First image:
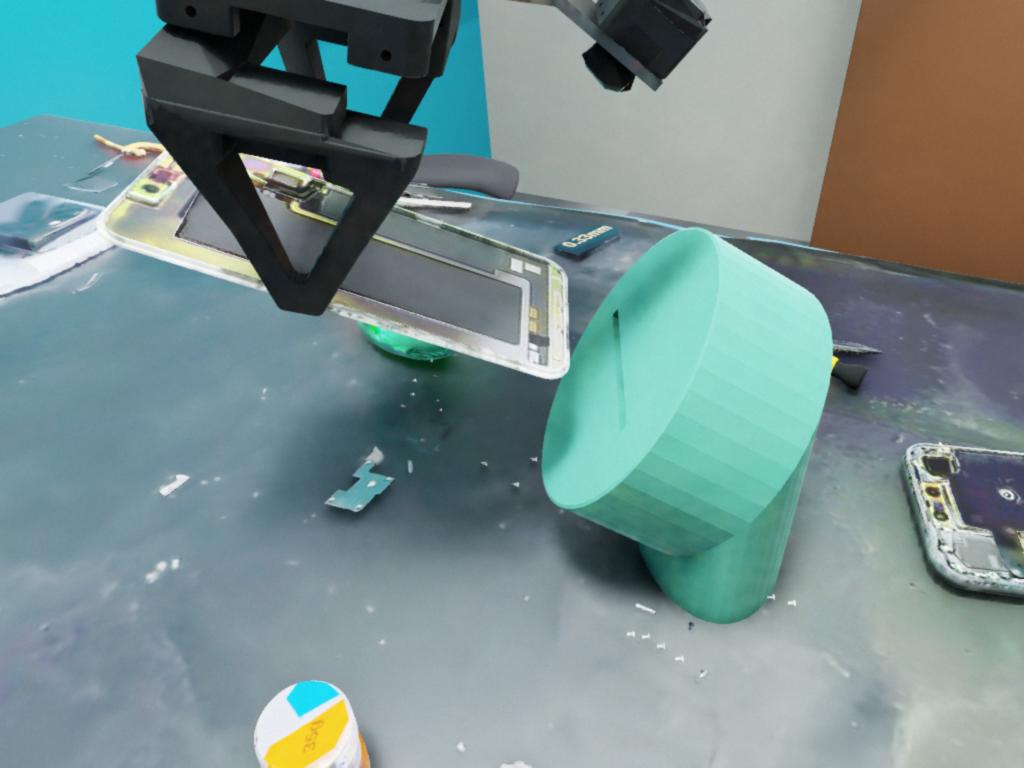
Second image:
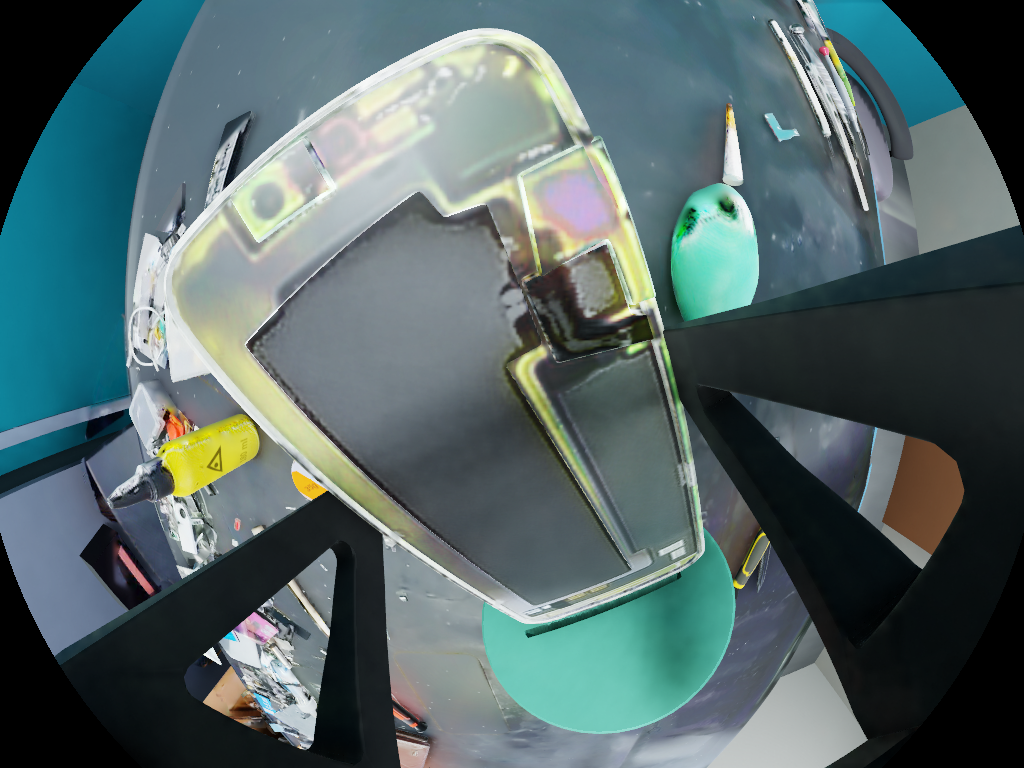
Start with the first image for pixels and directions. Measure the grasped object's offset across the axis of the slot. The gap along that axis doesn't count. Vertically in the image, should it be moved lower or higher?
Lower

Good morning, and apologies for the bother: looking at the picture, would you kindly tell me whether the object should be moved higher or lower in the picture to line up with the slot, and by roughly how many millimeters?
Lower, by 6.3 mm

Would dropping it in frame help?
Yes

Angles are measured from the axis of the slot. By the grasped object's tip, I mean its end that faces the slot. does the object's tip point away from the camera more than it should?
no

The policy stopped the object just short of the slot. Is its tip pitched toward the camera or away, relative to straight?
Its tip is pitched toward the camera.

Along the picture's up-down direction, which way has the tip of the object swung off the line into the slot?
Upward

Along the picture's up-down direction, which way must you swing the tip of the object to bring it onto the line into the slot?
Downward

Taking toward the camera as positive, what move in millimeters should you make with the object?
6.4 mm

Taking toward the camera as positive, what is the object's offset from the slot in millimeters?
-6.4 mm
